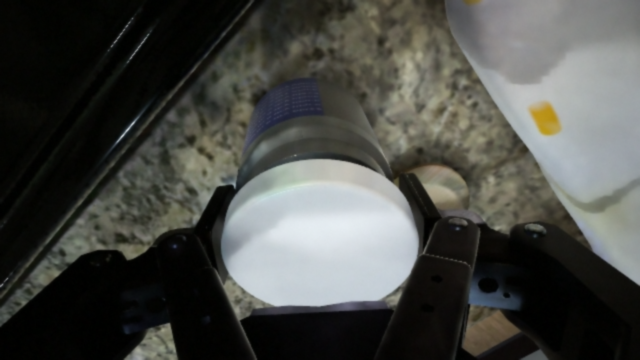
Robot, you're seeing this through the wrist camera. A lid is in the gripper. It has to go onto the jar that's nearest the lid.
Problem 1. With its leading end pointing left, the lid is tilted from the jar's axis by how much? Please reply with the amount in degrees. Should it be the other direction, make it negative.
-3.2

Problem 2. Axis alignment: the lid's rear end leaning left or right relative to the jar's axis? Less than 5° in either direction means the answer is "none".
none

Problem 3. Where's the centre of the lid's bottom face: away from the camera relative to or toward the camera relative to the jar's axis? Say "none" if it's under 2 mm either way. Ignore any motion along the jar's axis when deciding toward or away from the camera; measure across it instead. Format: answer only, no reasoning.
none

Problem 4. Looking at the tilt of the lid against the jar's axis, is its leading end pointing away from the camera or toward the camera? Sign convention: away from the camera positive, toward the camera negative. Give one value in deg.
-7.8

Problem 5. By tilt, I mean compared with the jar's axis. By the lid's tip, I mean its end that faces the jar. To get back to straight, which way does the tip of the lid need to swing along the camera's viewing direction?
Away from the camera

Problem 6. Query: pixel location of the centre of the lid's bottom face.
(319, 234)

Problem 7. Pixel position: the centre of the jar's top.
(318, 223)

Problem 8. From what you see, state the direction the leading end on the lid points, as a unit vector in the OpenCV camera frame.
[-0.01, -0.63, 0.78]

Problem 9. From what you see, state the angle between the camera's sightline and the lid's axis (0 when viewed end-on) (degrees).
47.2

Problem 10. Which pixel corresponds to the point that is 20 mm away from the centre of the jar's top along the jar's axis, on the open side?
(321, 262)

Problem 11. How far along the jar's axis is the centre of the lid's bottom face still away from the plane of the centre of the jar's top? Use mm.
6 mm

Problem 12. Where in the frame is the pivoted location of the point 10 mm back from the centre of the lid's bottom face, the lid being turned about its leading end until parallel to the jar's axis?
(321, 253)
